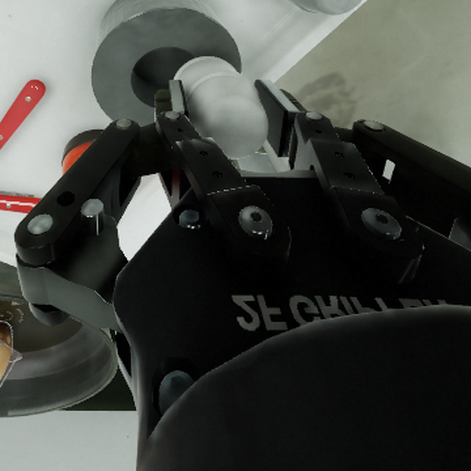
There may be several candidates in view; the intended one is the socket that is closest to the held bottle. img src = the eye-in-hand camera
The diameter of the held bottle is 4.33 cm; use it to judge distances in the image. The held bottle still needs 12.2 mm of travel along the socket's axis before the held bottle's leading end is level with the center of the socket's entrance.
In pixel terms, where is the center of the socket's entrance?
(166, 79)
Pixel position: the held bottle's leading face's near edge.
(195, 57)
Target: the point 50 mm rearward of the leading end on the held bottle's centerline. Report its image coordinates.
(225, 115)
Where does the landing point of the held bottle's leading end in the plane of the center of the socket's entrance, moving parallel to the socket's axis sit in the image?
(201, 80)
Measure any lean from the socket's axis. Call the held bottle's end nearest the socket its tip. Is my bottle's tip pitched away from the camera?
Yes.
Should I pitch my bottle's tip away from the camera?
No.
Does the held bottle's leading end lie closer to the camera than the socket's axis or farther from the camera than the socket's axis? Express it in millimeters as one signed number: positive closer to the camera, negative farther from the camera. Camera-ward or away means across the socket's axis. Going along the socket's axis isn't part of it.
-9
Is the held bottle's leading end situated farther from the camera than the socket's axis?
Yes
